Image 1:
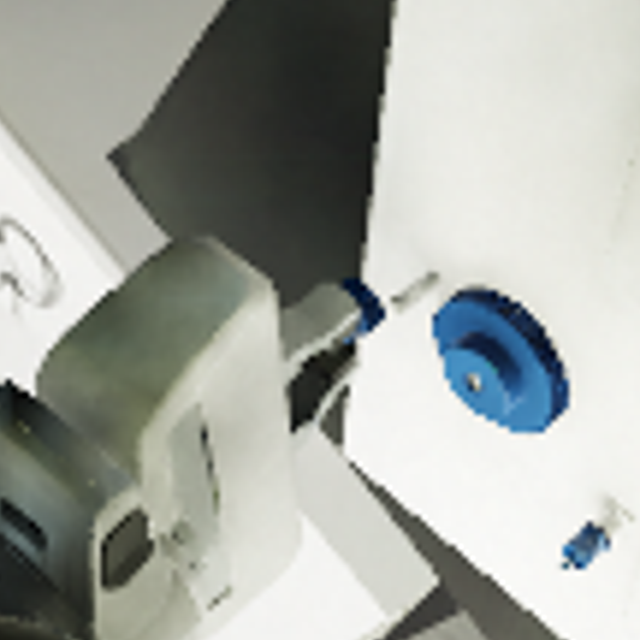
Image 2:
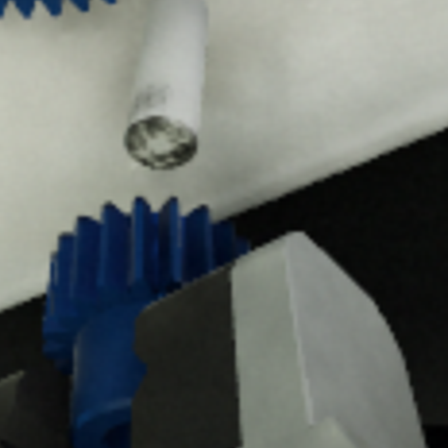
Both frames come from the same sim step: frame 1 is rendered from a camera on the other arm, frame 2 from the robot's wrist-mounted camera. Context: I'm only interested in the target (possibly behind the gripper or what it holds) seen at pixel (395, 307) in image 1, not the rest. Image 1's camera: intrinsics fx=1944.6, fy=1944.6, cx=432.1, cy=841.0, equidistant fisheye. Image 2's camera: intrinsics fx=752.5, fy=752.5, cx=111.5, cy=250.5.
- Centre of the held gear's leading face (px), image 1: [367, 298]
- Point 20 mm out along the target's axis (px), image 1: [359, 334]
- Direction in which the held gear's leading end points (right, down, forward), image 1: [0.68, -0.70, 0.23]
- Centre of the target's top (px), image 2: [160, 146]
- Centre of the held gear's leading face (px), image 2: [151, 267]
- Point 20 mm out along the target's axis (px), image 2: [138, 310]
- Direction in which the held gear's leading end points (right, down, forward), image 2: [0.03, -0.75, 0.66]
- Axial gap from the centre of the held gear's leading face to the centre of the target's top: 8.9 mm
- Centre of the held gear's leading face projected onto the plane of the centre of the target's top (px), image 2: [159, 203]
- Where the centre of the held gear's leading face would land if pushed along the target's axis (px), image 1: [383, 286]

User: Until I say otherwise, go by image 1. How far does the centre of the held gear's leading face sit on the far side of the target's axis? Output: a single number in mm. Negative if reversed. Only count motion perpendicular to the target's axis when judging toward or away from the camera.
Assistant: -2.0

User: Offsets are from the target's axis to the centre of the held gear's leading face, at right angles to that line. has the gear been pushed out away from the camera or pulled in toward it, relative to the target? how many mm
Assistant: pulled in toward the camera, 2.0 mm

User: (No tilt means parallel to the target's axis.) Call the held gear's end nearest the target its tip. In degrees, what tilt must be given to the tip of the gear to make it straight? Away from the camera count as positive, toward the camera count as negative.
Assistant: +7°

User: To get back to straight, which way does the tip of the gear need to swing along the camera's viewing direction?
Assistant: Away from the camera

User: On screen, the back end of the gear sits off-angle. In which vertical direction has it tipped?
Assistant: Down

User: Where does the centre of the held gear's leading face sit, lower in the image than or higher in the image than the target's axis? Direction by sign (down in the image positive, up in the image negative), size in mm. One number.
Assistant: -9.1
